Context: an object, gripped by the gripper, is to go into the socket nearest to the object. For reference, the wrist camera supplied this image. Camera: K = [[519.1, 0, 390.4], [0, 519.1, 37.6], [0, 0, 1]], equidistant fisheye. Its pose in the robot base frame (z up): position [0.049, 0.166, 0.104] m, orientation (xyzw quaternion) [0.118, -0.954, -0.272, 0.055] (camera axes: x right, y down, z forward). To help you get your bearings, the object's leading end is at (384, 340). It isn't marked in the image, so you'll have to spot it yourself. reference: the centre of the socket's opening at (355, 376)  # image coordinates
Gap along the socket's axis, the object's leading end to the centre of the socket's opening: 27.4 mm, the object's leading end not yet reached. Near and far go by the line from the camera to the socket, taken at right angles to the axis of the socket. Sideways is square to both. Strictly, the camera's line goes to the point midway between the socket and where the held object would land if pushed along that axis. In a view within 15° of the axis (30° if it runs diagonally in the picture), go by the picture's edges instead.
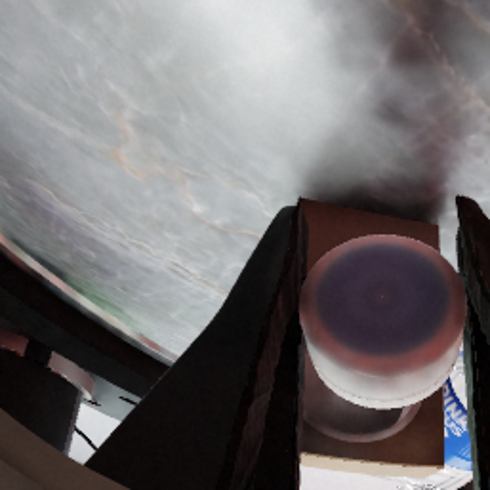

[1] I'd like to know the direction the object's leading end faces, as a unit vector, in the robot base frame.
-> [-0.26, 0.96, -0.01]
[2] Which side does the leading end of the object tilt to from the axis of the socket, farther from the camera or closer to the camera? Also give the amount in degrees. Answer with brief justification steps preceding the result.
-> Leading end at (384, 340)
10 mm back along its center line: (383, 319)
If it were straight, that would be at (397, 319)
The difference has a component of 6.1 px closer to the camera
At about 4.48 px/mm, that's 6.1 / 4.48 = 1.4 mm
Its back end leans asin(1.4 / 10) = 8° that way, so its leading end points farther from the camera
=> farther, 8 degrees
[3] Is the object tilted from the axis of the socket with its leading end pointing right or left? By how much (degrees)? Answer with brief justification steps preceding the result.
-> Leading end at (384, 340)
10 mm back along its center line: (383, 319)
If it were straight, that would be at (397, 319)
The difference has a component of 12.1 px left
At about 5.35 px/mm, that's 12.1 / 5.35 = 2.3 mm
Its back end leans asin(2.3 / 10) = 13° that way, so its leading end points right
=> right, 13 degrees
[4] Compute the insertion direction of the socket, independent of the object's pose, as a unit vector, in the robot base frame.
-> [0.00, 1.00, 0.00]
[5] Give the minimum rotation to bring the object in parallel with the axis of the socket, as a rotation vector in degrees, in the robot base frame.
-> [0, 0, -15]
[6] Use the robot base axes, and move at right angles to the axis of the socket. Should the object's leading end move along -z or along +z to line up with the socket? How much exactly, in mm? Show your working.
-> Move right ≈ -1.1 mm, along [-0.87, 0.00, 0.49]
Move farther from the camera ≈ 1.7 mm, along [-0.49, 0.00, -0.87]
z: -1.1 × 0.49 + 1.7 × -0.87 = -2.0 mm
=> -z, 2.0 mm
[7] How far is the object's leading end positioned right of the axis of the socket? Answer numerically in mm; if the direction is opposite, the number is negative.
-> 1.1
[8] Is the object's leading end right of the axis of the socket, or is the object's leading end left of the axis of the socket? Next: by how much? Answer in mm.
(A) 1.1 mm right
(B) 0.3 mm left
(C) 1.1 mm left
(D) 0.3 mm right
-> A
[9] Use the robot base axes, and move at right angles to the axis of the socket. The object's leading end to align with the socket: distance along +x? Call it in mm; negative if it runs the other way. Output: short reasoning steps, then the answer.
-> Move right ≈ -1.1 mm, along [-0.87, 0.00, 0.49]
Move farther from the camera ≈ 1.7 mm, along [-0.49, 0.00, -0.87]
x: -1.1 × -0.87 + 1.7 × -0.49 = 0.1 mm
=> 0.1
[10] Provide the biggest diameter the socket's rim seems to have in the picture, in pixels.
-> 127 px
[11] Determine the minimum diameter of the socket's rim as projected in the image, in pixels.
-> 110 px
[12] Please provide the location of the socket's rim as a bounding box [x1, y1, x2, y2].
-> [291, 322, 417, 434]
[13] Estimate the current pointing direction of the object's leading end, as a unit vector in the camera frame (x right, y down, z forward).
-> [0.01, 0.84, 0.54]
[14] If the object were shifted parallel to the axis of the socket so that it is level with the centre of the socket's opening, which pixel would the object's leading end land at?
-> (356, 383)
